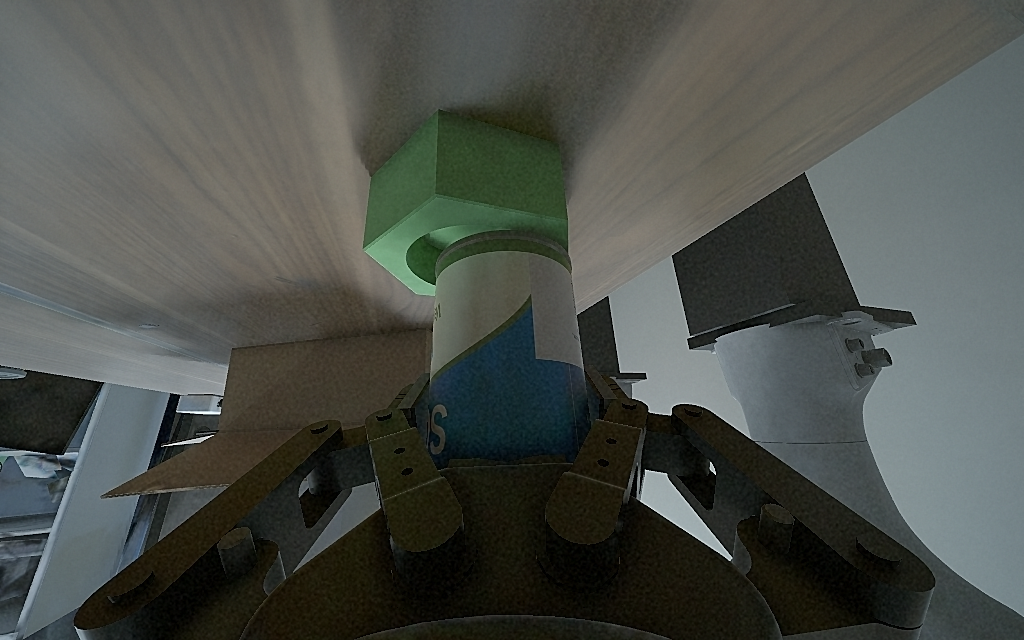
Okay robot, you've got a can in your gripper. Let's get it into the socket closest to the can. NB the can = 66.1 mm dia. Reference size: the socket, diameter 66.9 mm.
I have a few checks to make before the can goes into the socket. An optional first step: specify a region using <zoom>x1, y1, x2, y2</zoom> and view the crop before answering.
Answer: <zoom>340, 70, 720, 450</zoom>
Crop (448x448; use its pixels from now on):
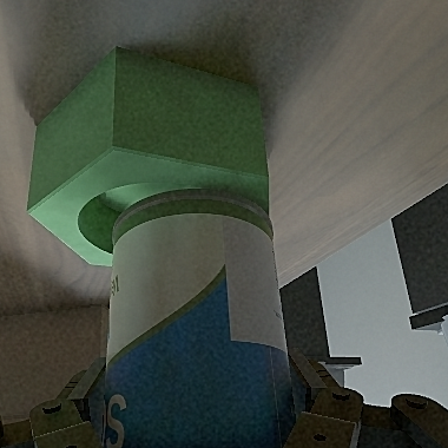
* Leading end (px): (193, 239)
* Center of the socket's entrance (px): (161, 230)
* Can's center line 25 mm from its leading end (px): (195, 293)
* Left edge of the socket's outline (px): (80, 231)
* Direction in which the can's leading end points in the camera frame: [-0.04, -0.92, 0.38]
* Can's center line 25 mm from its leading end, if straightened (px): (195, 295)
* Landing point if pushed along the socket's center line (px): (192, 231)
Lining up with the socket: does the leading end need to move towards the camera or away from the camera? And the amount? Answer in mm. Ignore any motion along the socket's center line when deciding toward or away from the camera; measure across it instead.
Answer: 1.2 mm towards
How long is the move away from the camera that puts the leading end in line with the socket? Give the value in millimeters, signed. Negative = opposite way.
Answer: -1.2
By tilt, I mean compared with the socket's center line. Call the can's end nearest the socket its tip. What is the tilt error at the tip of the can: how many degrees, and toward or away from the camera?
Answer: 4.4° away from the camera
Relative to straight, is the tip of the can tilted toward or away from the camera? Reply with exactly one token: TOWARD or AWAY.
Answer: AWAY
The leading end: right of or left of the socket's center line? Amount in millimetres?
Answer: 13.1 mm right
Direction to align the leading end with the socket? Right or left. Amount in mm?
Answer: 13.1 mm left
